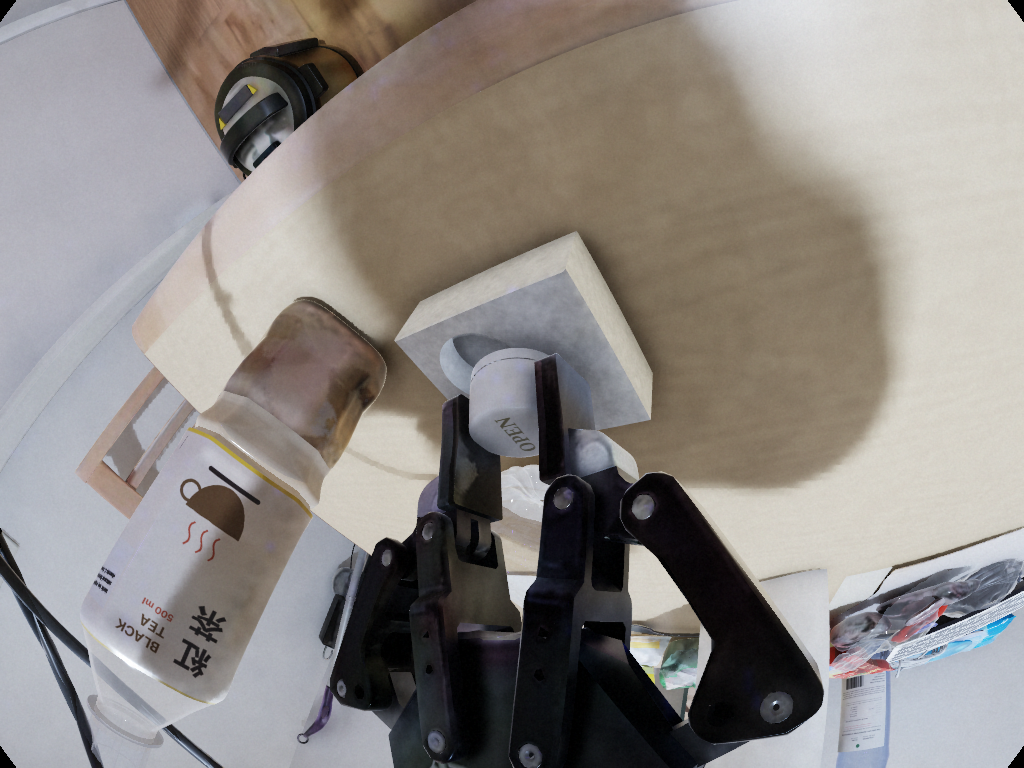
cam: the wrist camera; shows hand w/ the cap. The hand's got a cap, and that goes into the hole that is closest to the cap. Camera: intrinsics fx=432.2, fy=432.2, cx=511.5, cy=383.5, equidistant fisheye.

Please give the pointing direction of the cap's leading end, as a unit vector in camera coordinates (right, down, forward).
[0.03, -0.79, 0.62]

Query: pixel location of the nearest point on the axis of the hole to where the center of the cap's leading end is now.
[479, 377]

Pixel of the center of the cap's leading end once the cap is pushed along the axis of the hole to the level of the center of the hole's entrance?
[521, 371]

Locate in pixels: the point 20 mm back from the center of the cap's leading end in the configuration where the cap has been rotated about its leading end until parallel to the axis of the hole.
[502, 426]

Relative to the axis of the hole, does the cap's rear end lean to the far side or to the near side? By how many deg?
far side, 1°

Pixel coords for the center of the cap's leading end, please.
[518, 380]

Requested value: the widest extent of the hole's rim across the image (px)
91 px

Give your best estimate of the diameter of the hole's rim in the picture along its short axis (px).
62 px

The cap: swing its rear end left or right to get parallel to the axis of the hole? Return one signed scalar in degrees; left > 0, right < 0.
14

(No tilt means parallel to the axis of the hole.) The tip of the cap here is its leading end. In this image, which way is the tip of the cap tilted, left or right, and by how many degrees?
Left, 14 degrees

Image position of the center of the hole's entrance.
[482, 369]

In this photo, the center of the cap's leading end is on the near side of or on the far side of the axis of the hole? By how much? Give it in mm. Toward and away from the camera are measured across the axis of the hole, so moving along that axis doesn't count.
near side, 5.8 mm

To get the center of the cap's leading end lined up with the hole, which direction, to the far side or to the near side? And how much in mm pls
far side, 5.8 mm

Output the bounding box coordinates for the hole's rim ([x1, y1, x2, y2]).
[439, 333, 527, 400]

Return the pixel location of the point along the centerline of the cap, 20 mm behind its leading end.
[517, 431]
